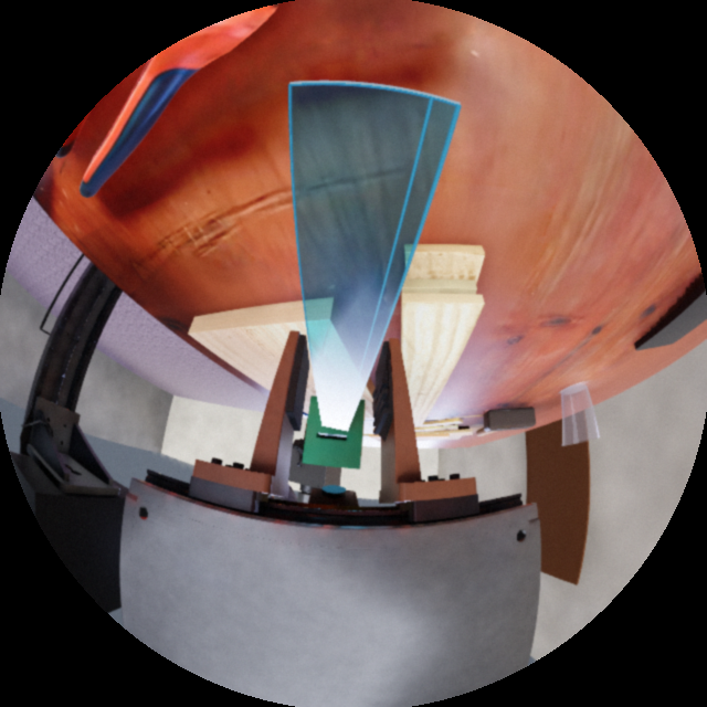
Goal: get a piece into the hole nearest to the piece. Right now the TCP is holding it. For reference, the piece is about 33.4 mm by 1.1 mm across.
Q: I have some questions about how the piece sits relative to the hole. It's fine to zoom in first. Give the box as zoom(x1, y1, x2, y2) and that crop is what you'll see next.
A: zoom(280, 360, 400, 480)
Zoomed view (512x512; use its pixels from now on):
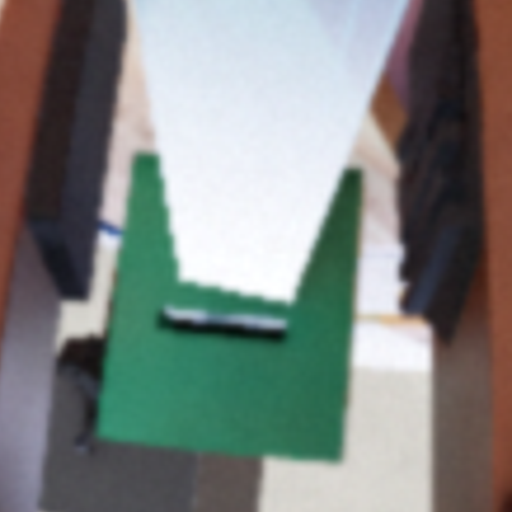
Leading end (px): x=236, y=289
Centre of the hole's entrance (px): x=220, y=325
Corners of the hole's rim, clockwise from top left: x=158, y=307, x=286, y=319, x=284, y=341, x=156, y=329
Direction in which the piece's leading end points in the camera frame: [-0.09, 0.46, 0.88]
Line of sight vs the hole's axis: 10.7 degrees
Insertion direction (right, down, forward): [0.05, 0.44, 0.90]
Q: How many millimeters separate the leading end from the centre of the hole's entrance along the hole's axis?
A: Hard to tell from nearly end-on: about 0 to 25 mm. A look from the side would settle it.
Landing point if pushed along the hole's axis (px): x=237, y=290
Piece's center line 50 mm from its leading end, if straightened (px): x=211, y=258
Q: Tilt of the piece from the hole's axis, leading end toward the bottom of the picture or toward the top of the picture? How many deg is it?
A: Down, 1.2 degrees
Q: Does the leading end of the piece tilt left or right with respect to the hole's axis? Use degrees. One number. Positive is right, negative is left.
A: -8.1
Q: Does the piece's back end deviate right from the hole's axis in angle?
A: Yes
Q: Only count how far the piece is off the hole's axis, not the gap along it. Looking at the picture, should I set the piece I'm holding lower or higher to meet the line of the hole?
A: lower
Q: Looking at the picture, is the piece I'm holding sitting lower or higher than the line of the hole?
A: higher
